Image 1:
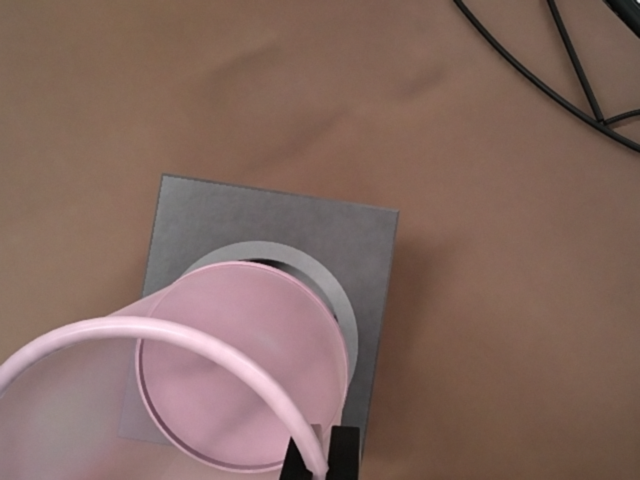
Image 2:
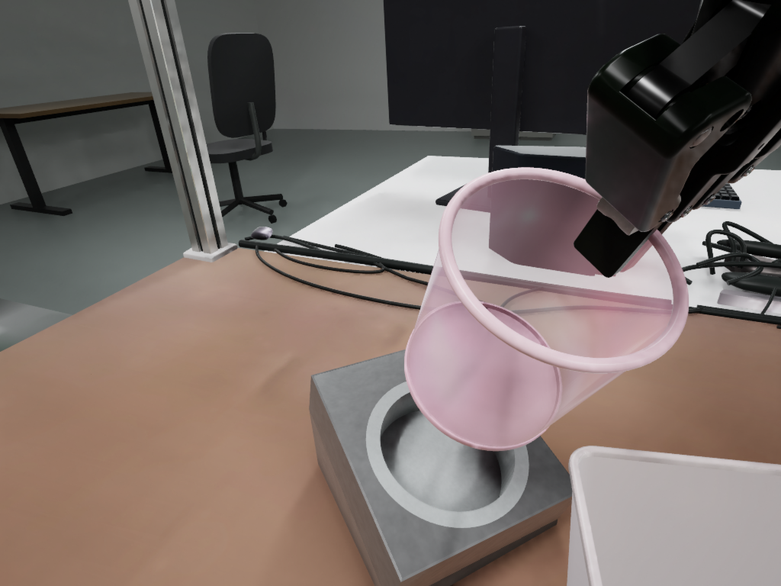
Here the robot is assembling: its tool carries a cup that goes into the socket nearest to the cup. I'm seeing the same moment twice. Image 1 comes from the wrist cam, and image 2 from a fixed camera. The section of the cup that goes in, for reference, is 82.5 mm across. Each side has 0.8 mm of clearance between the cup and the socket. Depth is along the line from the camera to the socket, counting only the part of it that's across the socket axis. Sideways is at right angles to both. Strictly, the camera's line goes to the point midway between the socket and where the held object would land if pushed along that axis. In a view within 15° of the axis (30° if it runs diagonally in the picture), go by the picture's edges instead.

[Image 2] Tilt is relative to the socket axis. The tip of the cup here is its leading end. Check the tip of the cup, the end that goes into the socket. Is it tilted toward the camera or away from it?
Away from it

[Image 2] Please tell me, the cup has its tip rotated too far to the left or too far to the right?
Too far to the left.

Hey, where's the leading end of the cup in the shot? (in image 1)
(242, 367)

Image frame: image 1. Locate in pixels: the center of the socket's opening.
(256, 342)

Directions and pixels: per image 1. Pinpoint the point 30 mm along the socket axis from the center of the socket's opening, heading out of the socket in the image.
(250, 350)

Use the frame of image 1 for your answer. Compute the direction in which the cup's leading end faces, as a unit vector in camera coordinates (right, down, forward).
[0.12, -0.14, 0.98]

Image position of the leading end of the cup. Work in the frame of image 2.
(482, 371)

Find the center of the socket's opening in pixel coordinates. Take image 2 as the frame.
(447, 442)

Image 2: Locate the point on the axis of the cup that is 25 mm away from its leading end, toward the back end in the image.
(498, 348)

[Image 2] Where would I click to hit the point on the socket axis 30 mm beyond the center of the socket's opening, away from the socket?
(459, 415)

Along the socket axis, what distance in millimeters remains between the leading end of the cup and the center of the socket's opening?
70.9 mm

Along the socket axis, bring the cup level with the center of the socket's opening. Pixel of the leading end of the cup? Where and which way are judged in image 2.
(450, 443)

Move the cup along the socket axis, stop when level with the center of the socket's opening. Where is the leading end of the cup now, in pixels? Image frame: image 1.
(259, 345)

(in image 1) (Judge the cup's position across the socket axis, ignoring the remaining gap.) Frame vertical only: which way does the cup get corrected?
Toward the top

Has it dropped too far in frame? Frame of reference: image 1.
Yes
